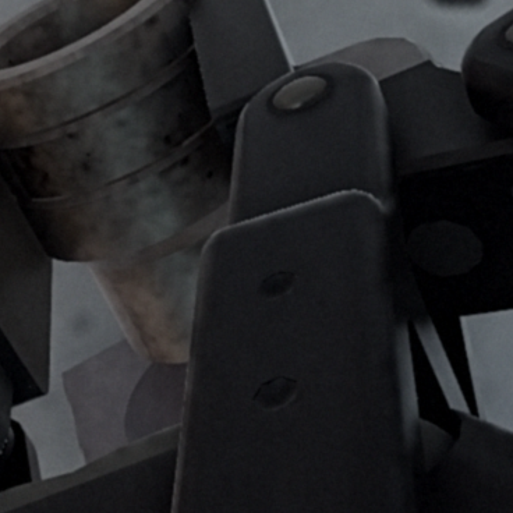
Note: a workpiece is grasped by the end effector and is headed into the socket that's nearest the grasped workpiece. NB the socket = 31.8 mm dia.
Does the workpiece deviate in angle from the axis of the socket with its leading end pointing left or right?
Left
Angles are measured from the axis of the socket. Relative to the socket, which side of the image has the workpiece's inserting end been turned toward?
Left
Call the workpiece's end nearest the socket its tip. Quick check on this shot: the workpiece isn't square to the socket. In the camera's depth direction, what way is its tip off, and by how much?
Toward the camera, 4°
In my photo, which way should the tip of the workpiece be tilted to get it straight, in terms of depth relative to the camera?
Away from the camera
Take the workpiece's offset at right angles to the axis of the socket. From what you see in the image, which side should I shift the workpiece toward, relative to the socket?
The left
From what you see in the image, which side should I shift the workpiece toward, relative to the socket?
The left
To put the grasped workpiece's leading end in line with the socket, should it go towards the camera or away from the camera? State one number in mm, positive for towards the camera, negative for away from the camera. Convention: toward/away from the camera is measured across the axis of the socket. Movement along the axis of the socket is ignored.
0.0
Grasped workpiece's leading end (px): (212, 308)
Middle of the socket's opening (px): (230, 384)
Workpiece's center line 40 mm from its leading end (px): (75, 37)
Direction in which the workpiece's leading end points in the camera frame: [0.43, 0.81, 0.40]
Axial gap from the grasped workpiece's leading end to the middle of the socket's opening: 11.9 mm
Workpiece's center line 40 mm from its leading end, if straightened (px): (67, 50)
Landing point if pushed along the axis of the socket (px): (248, 373)
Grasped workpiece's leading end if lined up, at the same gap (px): (193, 319)
